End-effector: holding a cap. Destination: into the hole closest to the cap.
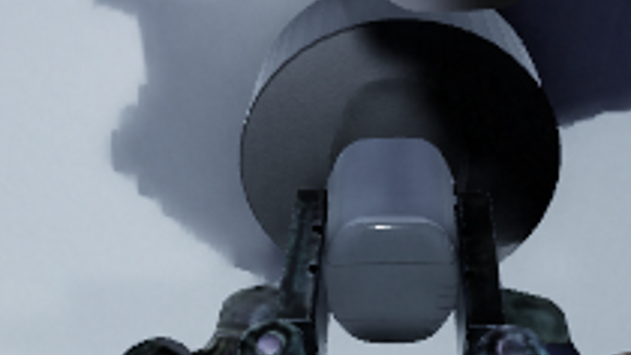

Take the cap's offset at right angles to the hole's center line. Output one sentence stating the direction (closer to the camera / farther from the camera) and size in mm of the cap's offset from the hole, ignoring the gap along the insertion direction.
The cap is 3.7 mm farther from the camera.
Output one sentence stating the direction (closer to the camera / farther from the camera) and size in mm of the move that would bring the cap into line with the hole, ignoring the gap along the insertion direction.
Move it 3.7 mm closer to the camera.
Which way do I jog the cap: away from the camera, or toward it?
toward
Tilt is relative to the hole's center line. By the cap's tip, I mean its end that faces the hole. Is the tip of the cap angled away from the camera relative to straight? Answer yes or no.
no
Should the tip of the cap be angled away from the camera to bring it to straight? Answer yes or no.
yes
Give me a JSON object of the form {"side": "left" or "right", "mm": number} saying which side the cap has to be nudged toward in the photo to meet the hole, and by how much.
{"side": "right", "mm": 2.3}
